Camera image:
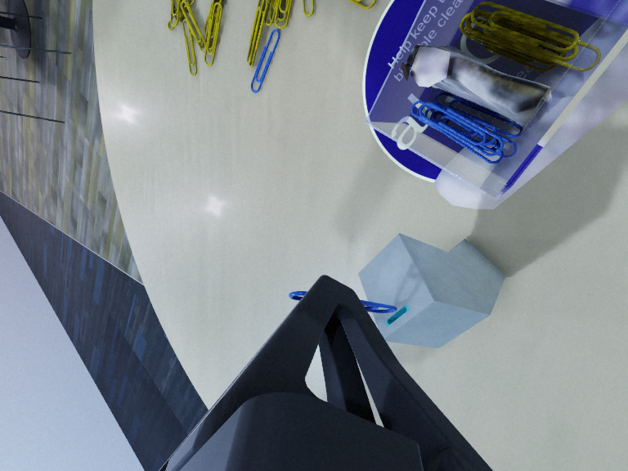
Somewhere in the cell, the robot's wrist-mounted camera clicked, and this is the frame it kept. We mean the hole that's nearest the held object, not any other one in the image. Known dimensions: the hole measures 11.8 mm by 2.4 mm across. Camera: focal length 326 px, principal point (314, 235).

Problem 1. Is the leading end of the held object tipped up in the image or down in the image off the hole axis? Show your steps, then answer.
Leading end at (392, 310)
50 mm back along its center line: (292, 293)
If it were straight, that would be at (292, 289)
The difference has a component of 3.9 px down in the image
At about 2.93 px/mm, that's 3.9 / 2.93 = 1.3 mm
Its back end leans asin(1.3 / 50) = 1° that way, so its leading end points up in the image
=> Up
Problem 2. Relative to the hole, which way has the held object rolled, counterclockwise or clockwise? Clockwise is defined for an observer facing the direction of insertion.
Clockwise
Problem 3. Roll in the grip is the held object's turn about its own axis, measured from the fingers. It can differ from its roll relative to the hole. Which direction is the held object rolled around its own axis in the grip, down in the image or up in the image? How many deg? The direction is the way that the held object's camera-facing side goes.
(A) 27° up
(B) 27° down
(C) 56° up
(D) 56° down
B
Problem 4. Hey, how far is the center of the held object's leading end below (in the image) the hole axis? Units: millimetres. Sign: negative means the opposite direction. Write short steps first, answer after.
Leading end at (392, 310), hole at (396, 315)
Gap along the axis ≈ 2.0 mm
Pushed straight in, it lands at (396, 311)
Its miss has a component of 4.0 px up in the image
Scale that way ≈ 2.38 px/mm
Offset = 4.0 / 2.38 = 1.7 mm
=> -1.7
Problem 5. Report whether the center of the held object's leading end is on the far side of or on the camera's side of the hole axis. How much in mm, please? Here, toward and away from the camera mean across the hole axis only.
Far side, 0.8 mm
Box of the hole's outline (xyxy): [387, 306, 406, 324]
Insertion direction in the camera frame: [0.82, 0.26, 0.51]
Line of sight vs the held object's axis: 43°
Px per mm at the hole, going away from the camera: 1.8
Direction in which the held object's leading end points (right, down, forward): [0.82, 0.24, 0.52]
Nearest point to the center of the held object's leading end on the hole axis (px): (393, 315)
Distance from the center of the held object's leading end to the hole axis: 1.9 mm
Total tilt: 2°
